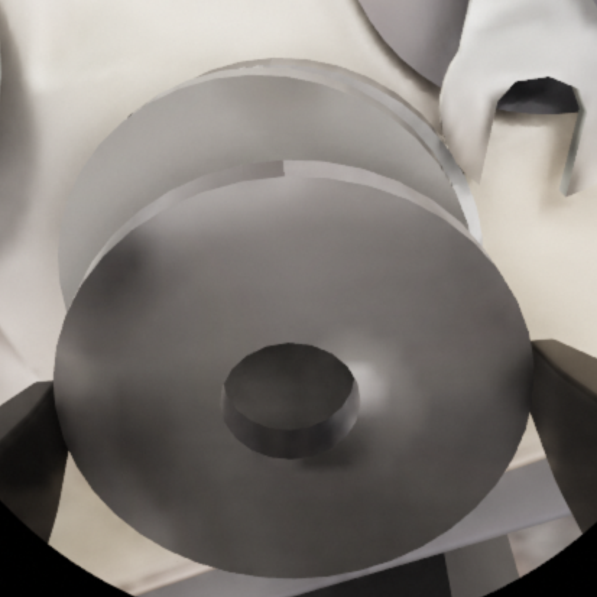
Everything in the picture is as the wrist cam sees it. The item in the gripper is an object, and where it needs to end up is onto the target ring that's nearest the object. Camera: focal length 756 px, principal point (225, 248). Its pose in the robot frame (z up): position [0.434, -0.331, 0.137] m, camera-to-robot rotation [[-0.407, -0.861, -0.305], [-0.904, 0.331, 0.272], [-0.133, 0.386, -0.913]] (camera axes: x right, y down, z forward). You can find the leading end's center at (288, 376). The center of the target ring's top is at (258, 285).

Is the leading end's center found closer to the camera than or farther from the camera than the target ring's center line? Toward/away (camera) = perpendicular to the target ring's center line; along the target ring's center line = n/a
Farther
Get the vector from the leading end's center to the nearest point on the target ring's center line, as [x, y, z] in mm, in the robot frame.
[11.2, 1.9, 0.0]
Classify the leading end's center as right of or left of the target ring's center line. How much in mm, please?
Right, 7.4 mm
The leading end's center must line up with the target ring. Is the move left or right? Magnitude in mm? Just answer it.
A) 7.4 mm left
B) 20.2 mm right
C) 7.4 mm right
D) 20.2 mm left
A
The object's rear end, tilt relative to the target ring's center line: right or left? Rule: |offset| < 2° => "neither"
Right
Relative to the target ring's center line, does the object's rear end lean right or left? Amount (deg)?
Right, 6°
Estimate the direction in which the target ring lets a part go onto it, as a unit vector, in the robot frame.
[0.00, 0.00, -1.00]
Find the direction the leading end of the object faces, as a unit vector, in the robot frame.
[0.06, 0.08, -1.00]
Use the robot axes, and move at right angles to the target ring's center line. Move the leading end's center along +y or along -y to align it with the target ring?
+y
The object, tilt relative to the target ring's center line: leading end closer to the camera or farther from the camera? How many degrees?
0°
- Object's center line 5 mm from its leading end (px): (289, 393)
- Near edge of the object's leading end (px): (325, 161)
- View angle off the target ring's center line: 26°
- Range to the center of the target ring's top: 13.5 cm
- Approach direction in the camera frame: [0.13, -0.39, 0.91]
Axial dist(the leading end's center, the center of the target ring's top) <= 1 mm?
No
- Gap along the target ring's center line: 14.4 mm
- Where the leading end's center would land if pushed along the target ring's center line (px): (292, 333)
